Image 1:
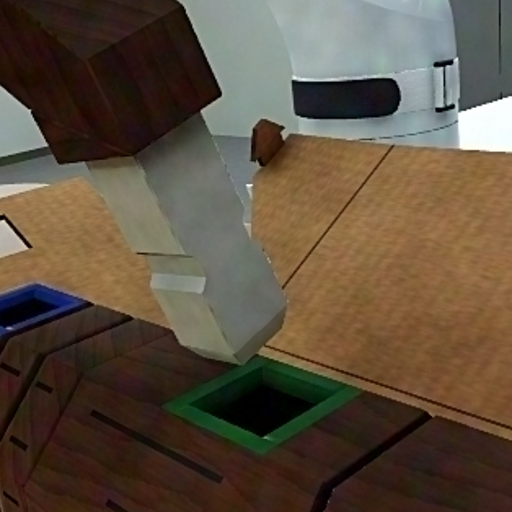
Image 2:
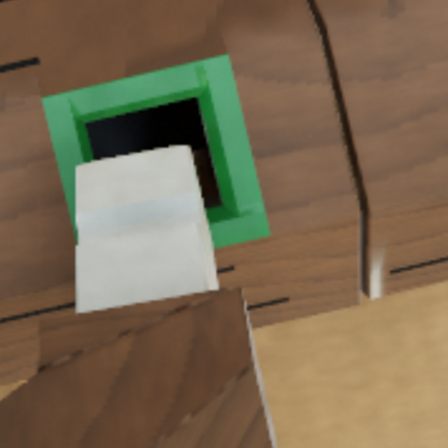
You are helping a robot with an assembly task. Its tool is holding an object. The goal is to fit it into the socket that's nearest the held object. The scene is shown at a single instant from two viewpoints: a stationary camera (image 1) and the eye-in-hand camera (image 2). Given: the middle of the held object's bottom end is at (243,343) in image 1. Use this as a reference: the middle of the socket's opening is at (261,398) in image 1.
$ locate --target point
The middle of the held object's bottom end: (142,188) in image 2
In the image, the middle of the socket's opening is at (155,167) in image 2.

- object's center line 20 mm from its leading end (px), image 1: (184,224)
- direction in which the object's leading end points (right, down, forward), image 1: [0.41, 0.84, 0.35]
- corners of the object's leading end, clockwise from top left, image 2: (85,156), (180,138), (199,220), (106,236)
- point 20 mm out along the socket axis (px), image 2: (178,205)
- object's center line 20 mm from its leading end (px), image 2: (150,290)
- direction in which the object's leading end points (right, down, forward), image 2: [0.10, -0.39, 0.91]
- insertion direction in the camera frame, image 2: [0.04, -0.09, 0.99]
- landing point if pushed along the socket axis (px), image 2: (134,173)
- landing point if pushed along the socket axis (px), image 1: (249,394)
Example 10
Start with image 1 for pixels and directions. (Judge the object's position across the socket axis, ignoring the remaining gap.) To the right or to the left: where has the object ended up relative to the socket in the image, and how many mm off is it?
To the left, 1.7 mm
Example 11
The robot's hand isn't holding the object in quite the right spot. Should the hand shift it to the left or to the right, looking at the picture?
It should shift it to the right.
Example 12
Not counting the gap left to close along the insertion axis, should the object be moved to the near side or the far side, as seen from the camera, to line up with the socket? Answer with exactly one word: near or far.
near
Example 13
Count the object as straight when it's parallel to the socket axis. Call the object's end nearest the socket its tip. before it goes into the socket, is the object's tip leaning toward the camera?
no
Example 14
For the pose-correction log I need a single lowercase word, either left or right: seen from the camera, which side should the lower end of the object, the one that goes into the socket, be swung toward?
left
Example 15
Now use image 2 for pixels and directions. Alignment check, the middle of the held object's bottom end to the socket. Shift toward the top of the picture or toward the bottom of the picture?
up
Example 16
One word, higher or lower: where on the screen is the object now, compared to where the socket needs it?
lower
